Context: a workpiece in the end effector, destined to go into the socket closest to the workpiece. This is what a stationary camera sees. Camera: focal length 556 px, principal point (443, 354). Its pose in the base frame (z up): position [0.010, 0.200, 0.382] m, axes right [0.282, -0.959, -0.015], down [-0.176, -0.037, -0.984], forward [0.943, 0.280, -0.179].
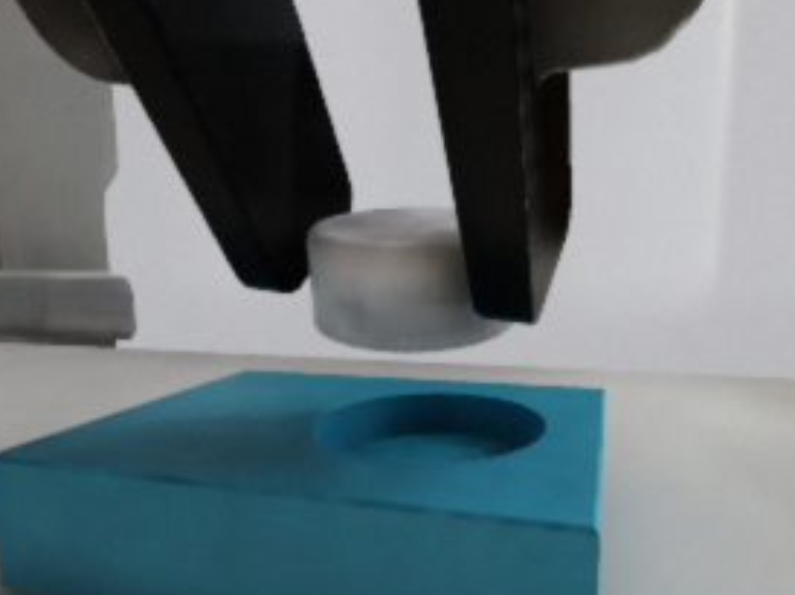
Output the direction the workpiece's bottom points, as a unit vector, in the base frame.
[0.23, 0.07, -0.97]
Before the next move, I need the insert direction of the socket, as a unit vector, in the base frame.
[0.00, 0.00, -1.00]
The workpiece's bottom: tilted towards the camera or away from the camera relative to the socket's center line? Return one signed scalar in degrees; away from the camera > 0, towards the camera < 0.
14
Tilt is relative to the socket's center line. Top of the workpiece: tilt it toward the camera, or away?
Away
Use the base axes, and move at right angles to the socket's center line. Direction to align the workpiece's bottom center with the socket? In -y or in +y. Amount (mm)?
1.7 mm -y
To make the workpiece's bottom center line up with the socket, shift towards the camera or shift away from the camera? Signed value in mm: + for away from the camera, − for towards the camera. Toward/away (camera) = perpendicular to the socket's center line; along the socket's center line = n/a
-0.1
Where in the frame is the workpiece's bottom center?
(415, 312)
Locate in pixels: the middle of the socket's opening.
(430, 421)
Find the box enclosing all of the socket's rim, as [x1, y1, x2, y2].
[313, 393, 545, 464]
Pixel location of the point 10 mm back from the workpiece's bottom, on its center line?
(413, 241)
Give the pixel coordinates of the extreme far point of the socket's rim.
(428, 393)
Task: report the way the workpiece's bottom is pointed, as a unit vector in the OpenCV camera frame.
[0.01, 0.91, 0.41]
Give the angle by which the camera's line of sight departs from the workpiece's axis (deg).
70
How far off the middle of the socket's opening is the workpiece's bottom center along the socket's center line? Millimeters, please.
15.9 mm
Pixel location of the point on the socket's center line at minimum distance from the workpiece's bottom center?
(428, 312)
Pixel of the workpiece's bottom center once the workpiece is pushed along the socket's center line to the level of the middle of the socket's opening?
(418, 421)
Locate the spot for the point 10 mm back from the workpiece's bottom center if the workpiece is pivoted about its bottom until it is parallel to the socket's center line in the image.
(413, 239)
